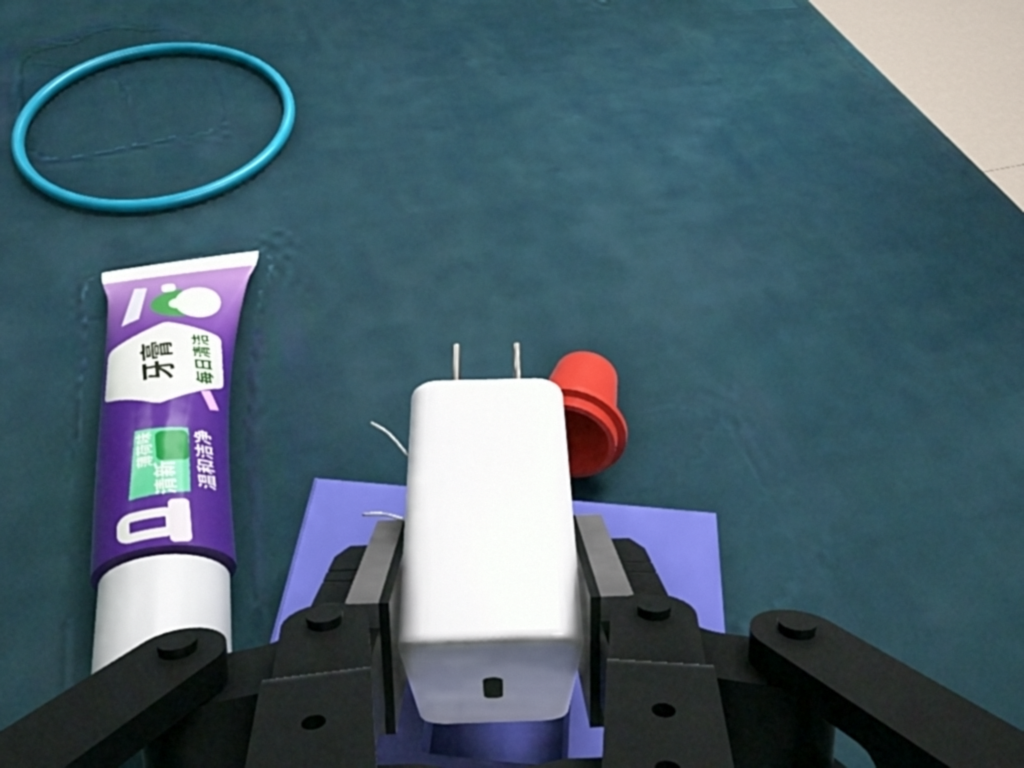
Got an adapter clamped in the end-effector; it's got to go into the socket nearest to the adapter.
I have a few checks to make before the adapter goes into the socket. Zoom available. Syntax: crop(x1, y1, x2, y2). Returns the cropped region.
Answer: crop(230, 268, 730, 768)
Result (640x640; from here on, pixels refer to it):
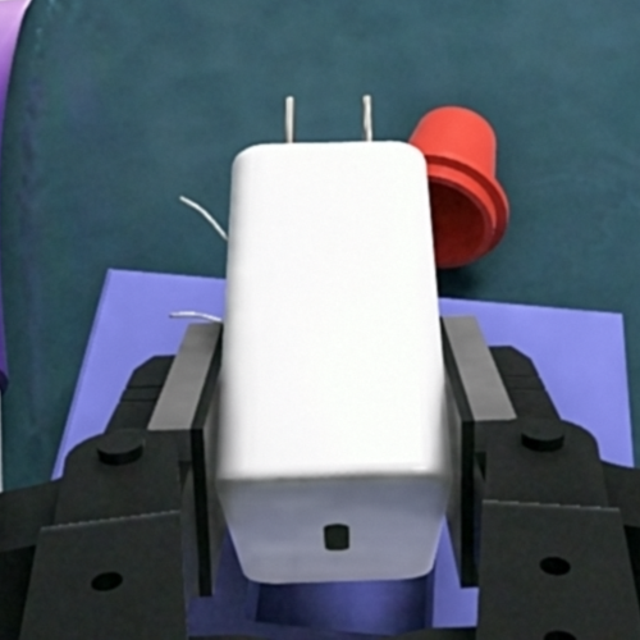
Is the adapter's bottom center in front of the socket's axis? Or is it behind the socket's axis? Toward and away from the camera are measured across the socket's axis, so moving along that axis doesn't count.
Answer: Behind
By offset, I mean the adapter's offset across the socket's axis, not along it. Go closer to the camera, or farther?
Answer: Closer.
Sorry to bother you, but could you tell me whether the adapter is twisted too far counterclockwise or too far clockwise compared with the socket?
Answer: Counterclockwise
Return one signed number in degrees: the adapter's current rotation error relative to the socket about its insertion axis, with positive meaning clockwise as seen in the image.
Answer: -7
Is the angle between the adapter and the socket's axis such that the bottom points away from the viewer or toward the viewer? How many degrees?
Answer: 0 deg
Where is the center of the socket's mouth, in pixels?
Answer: [351, 472]
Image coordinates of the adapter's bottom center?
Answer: [336, 429]
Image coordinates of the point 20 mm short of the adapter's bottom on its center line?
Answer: [334, 381]
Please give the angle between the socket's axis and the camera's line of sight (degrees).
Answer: 19 deg
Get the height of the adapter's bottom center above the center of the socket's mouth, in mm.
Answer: 11 mm
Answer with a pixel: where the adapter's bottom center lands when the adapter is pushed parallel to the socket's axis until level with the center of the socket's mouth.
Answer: [335, 451]
